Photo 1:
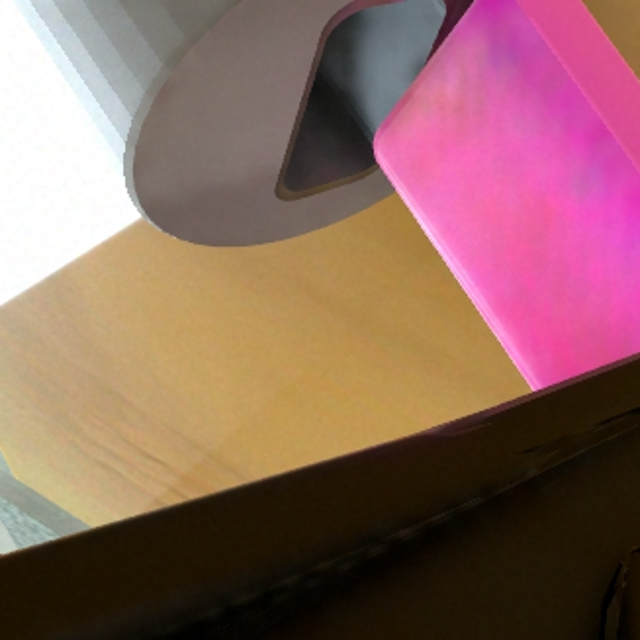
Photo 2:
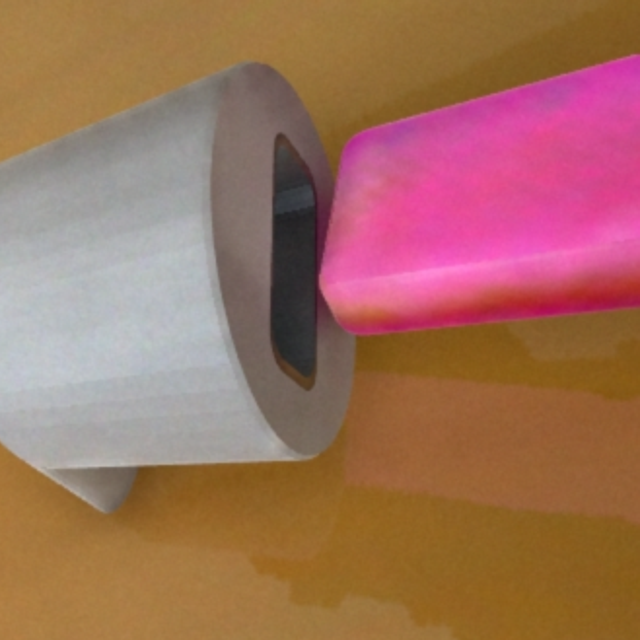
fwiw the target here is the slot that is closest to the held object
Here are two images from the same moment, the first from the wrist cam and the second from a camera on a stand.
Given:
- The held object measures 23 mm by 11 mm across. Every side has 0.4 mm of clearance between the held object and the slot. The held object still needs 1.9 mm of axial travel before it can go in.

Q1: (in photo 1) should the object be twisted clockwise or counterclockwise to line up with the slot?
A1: counterclockwise

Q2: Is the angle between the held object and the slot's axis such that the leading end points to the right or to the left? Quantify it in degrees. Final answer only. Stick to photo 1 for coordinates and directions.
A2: 1 degree right
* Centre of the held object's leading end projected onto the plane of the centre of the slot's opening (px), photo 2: x=319, y=240

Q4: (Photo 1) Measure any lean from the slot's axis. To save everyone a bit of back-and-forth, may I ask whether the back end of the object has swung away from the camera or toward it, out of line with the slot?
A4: Away
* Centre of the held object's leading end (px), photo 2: x=338, y=236

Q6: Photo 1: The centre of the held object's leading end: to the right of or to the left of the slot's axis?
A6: Right

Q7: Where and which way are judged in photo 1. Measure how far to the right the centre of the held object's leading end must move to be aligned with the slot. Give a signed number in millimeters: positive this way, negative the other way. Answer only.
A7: -9.2
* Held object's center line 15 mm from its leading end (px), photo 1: x=551, y=191
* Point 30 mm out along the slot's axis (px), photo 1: x=555, y=369
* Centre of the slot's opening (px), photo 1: x=361, y=101

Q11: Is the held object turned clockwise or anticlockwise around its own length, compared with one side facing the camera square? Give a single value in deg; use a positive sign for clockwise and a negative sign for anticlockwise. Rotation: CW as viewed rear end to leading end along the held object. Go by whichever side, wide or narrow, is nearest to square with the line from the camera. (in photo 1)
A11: -33
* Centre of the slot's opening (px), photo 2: x=295, y=261
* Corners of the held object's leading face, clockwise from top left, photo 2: x=337, y=131, x=362, y=192, x=338, y=343, x=309, y=287
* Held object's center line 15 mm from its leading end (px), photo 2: x=511, y=203
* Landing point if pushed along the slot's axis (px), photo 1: x=444, y=40
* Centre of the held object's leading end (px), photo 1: x=456, y=57
